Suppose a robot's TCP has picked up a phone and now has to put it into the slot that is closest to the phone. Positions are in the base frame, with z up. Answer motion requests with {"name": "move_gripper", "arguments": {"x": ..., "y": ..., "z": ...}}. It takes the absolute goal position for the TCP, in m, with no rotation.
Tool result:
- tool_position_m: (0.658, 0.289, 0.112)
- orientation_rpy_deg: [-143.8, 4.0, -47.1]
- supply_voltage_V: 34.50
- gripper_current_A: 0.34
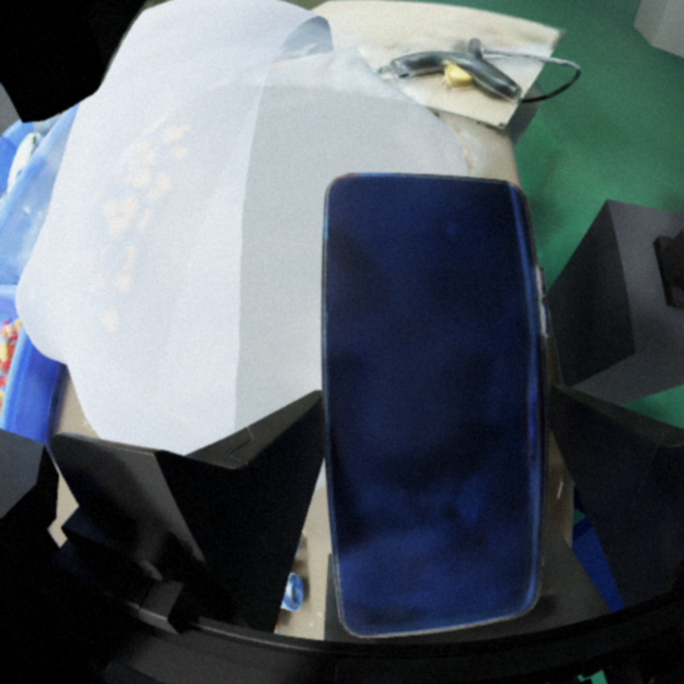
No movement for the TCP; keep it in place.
{"name": "move_gripper", "arguments": {"x": 0.658, "y": 0.289, "z": 0.112}}
